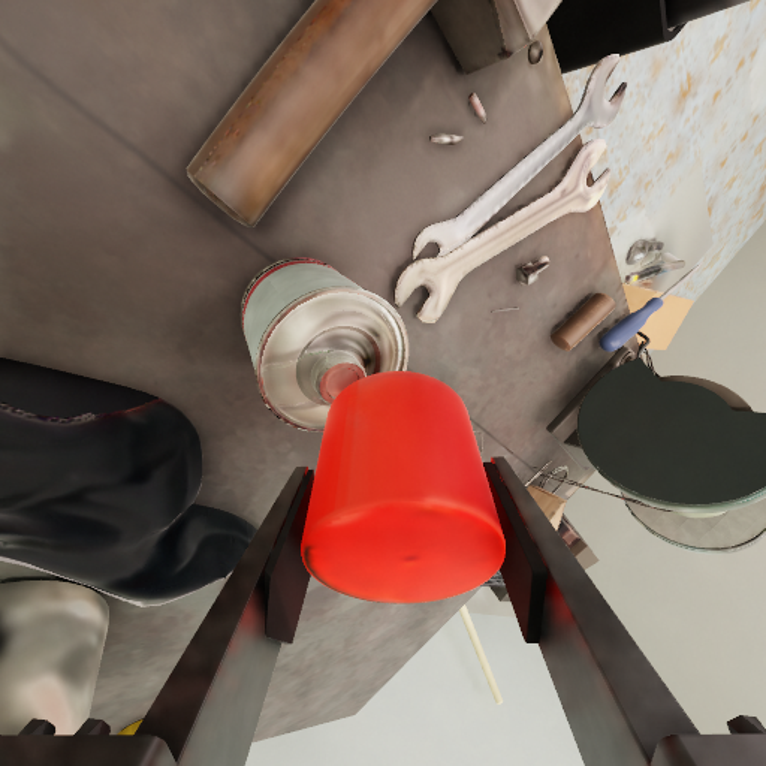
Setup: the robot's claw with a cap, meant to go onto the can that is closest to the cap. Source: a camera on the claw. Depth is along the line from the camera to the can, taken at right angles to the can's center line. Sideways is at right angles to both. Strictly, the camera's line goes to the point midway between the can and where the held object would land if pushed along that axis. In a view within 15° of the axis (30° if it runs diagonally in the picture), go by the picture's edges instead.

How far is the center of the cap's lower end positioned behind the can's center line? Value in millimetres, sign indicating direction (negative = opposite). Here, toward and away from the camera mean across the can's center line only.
17.0

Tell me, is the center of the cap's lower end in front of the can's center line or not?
no

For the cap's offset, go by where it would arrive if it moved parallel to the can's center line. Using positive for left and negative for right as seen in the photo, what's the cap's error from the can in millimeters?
-6.4 mm

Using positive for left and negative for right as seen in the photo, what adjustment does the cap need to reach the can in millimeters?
+6.4 mm

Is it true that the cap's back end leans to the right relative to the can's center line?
no

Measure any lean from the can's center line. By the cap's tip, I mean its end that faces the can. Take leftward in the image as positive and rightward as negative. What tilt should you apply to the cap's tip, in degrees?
25°
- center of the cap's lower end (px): x=397, y=430
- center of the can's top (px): x=343, y=384
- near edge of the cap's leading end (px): x=364, y=377
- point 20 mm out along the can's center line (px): x=360, y=409
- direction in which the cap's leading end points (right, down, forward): [0.01, -0.58, 0.81]
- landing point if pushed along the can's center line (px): x=373, y=400
